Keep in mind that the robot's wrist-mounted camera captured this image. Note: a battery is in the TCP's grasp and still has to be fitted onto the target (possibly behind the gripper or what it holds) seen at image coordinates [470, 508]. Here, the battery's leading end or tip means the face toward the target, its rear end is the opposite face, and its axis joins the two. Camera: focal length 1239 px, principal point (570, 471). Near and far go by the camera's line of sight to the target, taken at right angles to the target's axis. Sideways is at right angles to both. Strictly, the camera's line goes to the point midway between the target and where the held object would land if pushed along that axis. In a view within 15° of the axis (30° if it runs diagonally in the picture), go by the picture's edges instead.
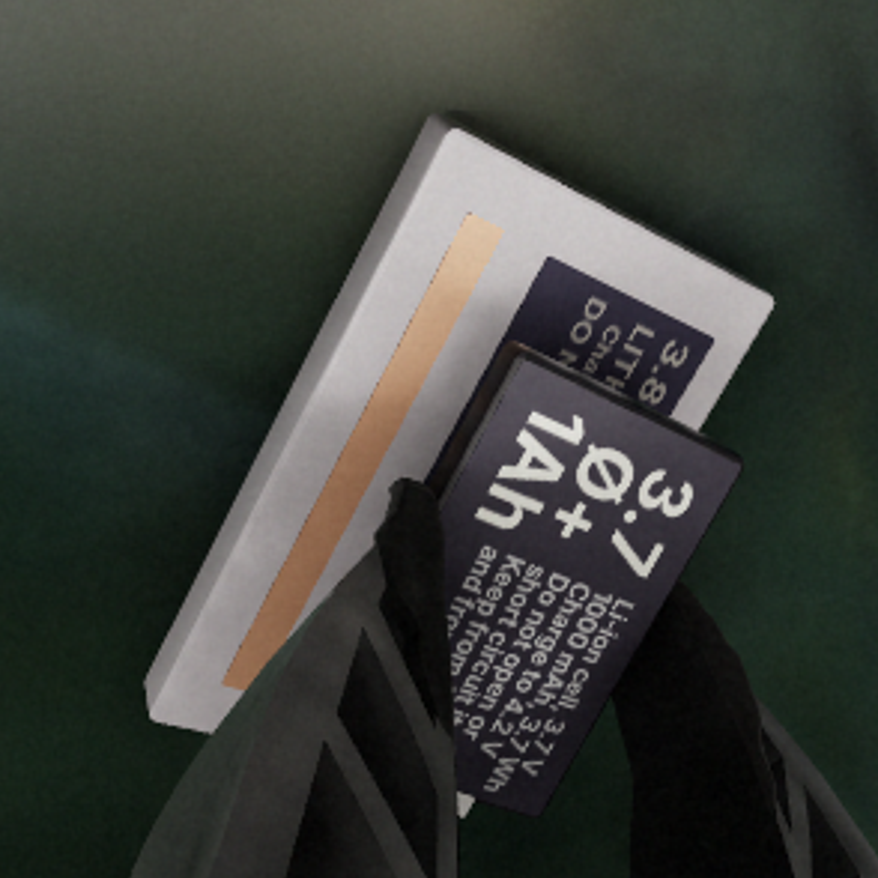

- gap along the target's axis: 19 mm

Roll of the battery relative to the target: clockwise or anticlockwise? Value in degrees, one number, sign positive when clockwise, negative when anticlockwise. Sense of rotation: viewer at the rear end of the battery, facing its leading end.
1

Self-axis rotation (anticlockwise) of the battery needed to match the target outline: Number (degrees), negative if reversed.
1

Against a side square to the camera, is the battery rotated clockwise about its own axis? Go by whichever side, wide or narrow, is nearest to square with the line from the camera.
no
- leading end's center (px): (517, 586)
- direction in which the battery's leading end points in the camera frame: [-0.33, -0.35, 0.88]
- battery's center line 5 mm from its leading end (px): (530, 605)

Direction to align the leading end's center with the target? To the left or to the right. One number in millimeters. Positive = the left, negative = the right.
0
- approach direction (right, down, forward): [-0.36, -0.45, 0.82]
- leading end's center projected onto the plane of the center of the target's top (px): (469, 509)

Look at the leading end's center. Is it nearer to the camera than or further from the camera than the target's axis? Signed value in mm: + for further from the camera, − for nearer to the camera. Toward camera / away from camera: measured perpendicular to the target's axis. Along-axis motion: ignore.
0

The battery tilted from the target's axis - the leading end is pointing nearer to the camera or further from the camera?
further

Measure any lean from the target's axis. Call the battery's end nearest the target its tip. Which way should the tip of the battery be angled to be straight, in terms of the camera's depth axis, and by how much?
Toward the camera, 7°
